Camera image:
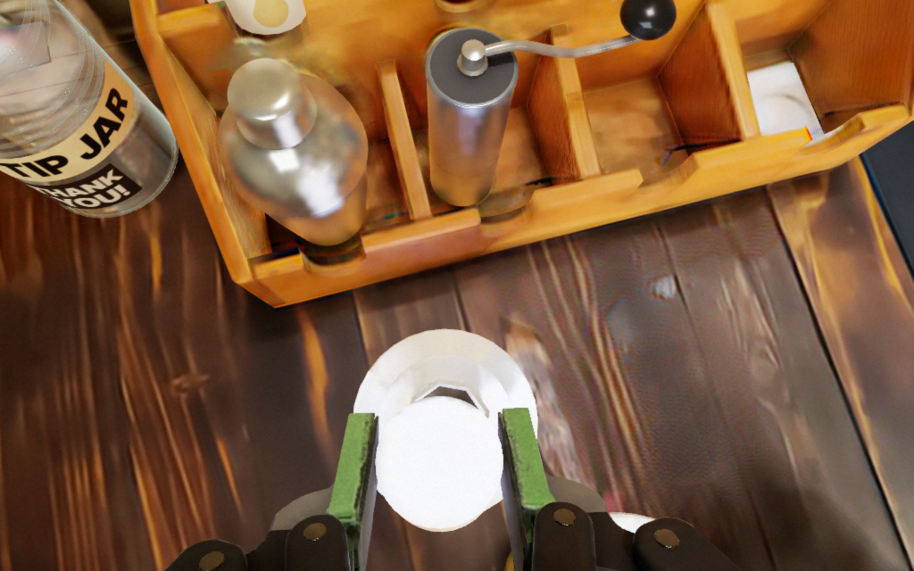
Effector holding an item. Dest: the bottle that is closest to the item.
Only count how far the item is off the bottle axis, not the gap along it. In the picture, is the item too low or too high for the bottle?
It's too low in the picture.
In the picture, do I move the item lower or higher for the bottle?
Move it higher in the picture.
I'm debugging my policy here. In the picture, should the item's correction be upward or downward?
Upward
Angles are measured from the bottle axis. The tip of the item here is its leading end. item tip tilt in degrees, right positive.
2
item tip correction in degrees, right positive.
-2
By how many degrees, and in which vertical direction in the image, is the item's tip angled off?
13° down
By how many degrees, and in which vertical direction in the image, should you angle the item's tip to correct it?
13° up
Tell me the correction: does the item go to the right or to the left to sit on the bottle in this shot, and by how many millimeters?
To the right, 2.0 millimeters
